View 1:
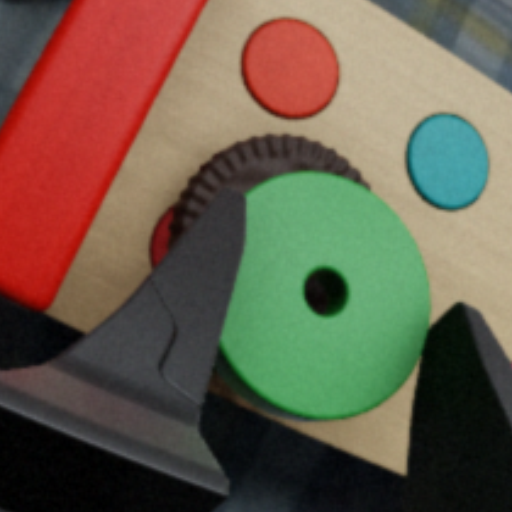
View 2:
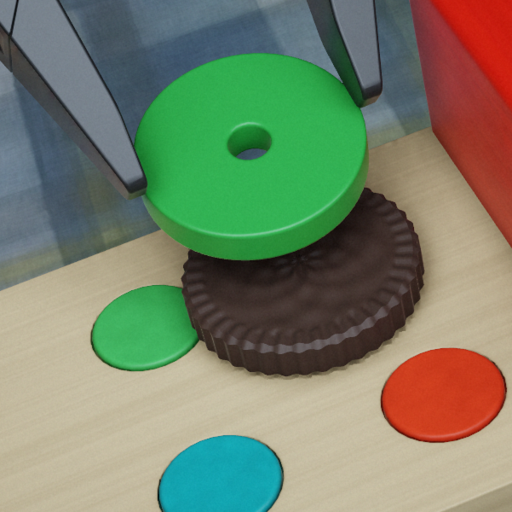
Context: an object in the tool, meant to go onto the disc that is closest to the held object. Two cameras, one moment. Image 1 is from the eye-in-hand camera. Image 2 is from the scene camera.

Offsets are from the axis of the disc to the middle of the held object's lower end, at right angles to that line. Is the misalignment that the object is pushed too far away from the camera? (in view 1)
No

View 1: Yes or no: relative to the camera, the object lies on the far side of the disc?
No

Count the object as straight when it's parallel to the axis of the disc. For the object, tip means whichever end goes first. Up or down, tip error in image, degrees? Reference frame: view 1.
Down 11°

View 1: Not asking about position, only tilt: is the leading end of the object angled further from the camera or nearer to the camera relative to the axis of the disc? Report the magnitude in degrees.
5° nearer

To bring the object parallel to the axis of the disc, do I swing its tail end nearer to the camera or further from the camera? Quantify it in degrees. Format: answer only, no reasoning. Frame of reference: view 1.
5° nearer
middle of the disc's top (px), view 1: [287, 247]
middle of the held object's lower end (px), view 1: [306, 300]
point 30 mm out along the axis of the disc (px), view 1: [351, 240]
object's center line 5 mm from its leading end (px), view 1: [319, 295]
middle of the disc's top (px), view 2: [297, 257]
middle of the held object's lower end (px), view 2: [253, 167]
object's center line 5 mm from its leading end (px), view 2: [250, 150]
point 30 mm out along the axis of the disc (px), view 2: [267, 136]
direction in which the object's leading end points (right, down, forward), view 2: [0.10, 0.60, 0.79]
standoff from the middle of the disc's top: 16 mm
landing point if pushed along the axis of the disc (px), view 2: [269, 229]
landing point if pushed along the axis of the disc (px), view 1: [276, 298]
